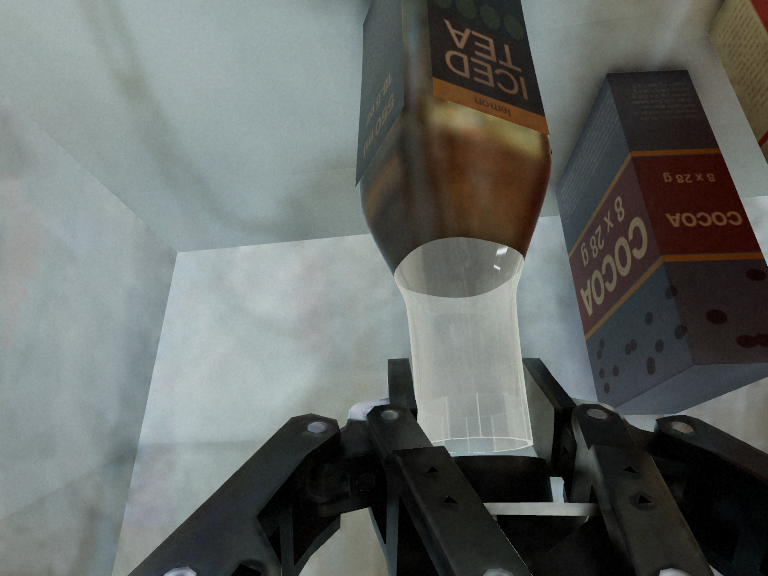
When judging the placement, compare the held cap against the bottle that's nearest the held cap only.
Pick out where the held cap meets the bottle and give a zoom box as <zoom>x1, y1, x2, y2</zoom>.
<zoom>380, 376, 580, 576</zoom>
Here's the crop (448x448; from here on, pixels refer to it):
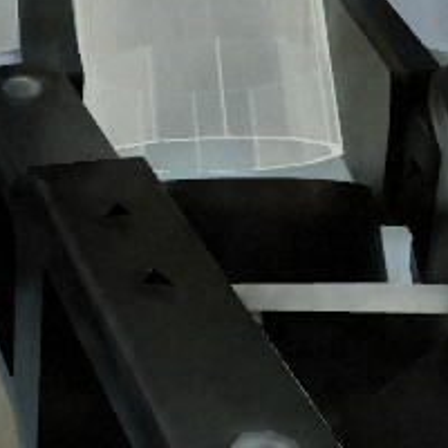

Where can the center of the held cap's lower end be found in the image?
(215, 194)

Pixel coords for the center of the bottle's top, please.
(211, 157)

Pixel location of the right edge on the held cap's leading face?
(375, 190)

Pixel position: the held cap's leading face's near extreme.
(213, 177)

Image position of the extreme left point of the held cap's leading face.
(62, 197)

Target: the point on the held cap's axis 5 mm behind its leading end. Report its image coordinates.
(218, 234)

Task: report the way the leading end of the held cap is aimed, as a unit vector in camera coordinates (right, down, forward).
[-0.01, -0.91, 0.43]

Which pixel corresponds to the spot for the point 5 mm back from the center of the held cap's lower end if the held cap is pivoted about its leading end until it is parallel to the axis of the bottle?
(218, 234)

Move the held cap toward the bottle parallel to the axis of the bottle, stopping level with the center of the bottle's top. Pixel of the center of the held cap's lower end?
(211, 155)
